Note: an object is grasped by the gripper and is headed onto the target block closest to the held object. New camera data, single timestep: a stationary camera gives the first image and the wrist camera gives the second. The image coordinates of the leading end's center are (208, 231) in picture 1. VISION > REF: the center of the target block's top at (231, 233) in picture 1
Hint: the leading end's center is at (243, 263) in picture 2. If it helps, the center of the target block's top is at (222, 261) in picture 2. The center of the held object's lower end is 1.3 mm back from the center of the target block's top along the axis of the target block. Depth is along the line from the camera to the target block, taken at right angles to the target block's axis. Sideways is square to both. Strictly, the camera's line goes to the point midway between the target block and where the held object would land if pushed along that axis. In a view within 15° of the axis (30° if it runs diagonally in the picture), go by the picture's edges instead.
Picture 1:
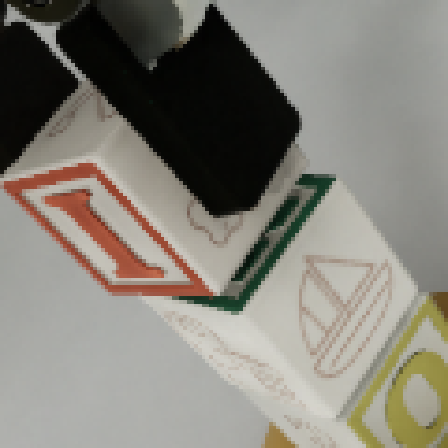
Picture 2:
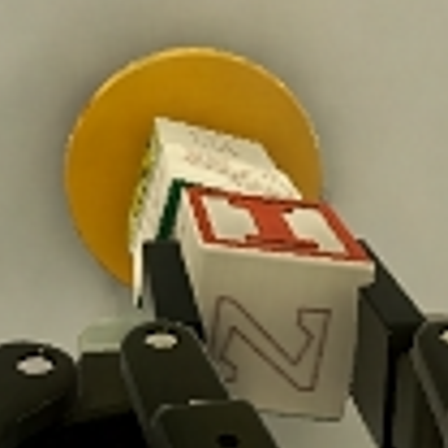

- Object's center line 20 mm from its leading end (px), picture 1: (135, 148)
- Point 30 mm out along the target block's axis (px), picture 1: (118, 107)
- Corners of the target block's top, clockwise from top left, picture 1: (226, 166), (342, 172), (238, 317), (131, 291)
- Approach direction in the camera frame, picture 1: [0.57, 0.51, 0.64]
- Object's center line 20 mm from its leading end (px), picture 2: (262, 309)
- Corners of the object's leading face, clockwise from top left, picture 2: (181, 184), (330, 202), (302, 339), (160, 322)
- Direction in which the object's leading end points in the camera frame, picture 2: [0.03, -0.23, 0.97]
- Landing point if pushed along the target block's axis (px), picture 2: (242, 261)
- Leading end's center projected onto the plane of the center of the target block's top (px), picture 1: (213, 236)

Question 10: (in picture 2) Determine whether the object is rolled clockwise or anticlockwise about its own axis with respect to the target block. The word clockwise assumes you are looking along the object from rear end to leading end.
Anticlockwise

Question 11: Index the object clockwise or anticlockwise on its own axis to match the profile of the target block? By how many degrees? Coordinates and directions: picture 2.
7° clockwise

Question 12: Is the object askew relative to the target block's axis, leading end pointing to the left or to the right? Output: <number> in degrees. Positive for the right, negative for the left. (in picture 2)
-1

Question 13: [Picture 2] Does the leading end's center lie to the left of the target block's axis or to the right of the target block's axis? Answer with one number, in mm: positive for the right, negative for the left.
+4.0

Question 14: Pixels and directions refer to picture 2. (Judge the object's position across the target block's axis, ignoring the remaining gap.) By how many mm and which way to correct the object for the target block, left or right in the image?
4.0 mm left

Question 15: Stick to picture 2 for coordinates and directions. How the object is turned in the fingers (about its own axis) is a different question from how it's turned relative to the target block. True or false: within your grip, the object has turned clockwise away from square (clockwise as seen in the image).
True

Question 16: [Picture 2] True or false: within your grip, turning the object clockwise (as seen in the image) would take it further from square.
True

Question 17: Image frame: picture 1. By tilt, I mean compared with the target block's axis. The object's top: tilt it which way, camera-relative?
Toward the camera.

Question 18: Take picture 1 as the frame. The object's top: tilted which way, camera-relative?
Away from the camera.
